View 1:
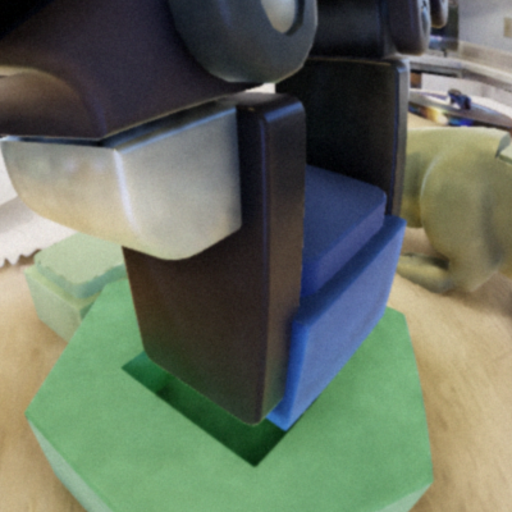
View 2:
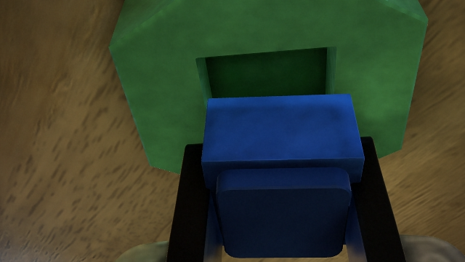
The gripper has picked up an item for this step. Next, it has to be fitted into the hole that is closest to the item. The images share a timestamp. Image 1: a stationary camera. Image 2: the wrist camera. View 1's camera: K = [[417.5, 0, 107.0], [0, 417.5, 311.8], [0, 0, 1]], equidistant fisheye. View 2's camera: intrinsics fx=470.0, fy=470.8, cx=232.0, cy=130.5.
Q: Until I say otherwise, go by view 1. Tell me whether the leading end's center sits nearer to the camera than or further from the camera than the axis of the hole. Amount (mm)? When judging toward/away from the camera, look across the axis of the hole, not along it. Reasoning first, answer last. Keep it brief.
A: View 1: leading end at (266, 321), hole at (240, 361)
View 2: leading end at (278, 143), hole at (269, 104)
Let g be the gap along the axis, d the offset away from view 1's camera, and s the offset to the right in view 1
s ≈ 4.1 mm
In view 1 it looks 7.0 mm out along the axis: 0.7 g + 0.71 d - 0.03 s = 7.0
In view 2 it looks 9.9 mm out along the axis: 0.66 g - 0.41 d + 0.63 s = 9.9
Solving: g = 10.7 mm, d = -0.6 mm
Answer: 0.6 mm nearer

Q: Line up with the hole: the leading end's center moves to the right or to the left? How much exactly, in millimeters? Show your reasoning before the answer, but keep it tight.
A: Leading end at (266, 321), hole at (240, 361)
Gap along the axis ≈ 10.7 mm
Pushed straight in, it lands at (261, 365)
Its miss has a component of 21.1 px to the right
Scale that way ≈ 5.17 px/mm
Offset = 21.1 / 5.17 = 4.1 mm
Answer: 4.1 mm left

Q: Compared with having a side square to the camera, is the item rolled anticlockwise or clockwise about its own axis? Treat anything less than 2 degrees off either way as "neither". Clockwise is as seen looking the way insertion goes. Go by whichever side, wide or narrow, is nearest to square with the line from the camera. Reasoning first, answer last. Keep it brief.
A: Across its leading end, its midline runs from (200, 285) to (344, 366)
Square to the camera, that would run from (177, 313) to (355, 329)
So it's rolled about 33° clockwise
Answer: Clockwise

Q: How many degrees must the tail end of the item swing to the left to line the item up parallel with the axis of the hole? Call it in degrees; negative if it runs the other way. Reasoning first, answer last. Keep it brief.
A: Leading end at (266, 321)
10 mm back along its center line: (269, 274)
If it were straight, that would be at (270, 272)
The difference has a component of 0.2 px to the left
At about 6.21 px/mm, that's 0.2 / 6.21 = 0.0 mm
Its tail end leans asin(0.0 / 10) = 0° that way
Answer: 0

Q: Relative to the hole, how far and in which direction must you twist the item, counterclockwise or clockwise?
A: Twist it 2° counterclockwise.

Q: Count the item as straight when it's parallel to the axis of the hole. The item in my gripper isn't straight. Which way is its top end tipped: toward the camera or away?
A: Toward the camera.

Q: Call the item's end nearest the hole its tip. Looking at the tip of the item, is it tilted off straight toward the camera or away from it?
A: Away
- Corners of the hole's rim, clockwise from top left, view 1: (119, 367), (228, 289), (353, 352), (254, 468)
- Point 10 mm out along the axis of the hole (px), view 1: (243, 320)
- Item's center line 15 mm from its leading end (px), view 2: (281, 192)
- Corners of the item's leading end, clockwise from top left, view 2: (207, 97), (351, 93), (338, 182), (220, 184)
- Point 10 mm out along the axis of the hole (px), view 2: (270, 131)
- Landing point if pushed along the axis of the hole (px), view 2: (276, 114)

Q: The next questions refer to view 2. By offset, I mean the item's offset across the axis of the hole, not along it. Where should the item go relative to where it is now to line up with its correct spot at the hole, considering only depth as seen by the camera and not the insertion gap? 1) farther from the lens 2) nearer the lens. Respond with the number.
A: 2

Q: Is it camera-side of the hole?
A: No.
